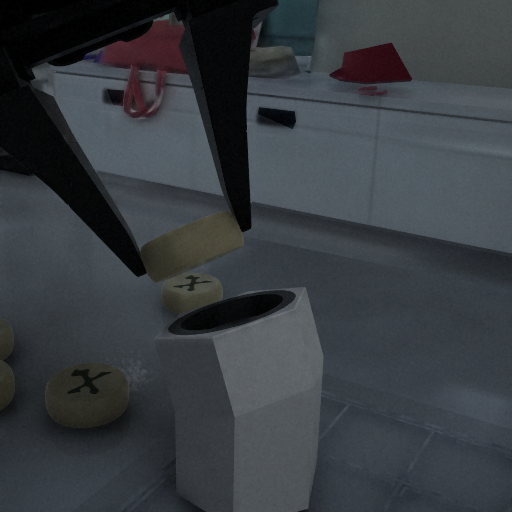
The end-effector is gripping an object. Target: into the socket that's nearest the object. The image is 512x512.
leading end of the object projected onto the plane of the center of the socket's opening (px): (214, 317)
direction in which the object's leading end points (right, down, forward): [0.40, 0.92, -0.02]
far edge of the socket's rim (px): (228, 301)
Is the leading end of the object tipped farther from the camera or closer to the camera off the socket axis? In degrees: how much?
closer, 10°
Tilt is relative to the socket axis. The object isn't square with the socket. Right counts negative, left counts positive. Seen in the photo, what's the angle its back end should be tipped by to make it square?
-8°
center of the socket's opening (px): (231, 311)
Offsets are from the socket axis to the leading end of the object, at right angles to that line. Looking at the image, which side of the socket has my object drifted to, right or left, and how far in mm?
Left, 6.5 mm
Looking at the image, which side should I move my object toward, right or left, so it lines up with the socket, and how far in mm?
Right, 6.5 mm
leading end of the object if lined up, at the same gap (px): (217, 258)
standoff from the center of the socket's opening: 19.8 mm
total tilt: 13°
